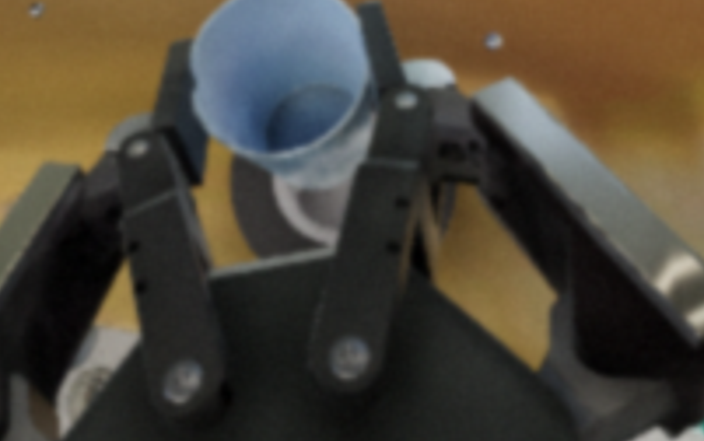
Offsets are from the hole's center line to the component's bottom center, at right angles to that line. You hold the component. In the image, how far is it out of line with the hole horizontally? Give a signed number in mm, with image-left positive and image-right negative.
+4 mm

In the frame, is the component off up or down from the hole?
up

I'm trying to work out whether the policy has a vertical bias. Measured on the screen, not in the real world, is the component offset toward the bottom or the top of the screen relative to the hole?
Top
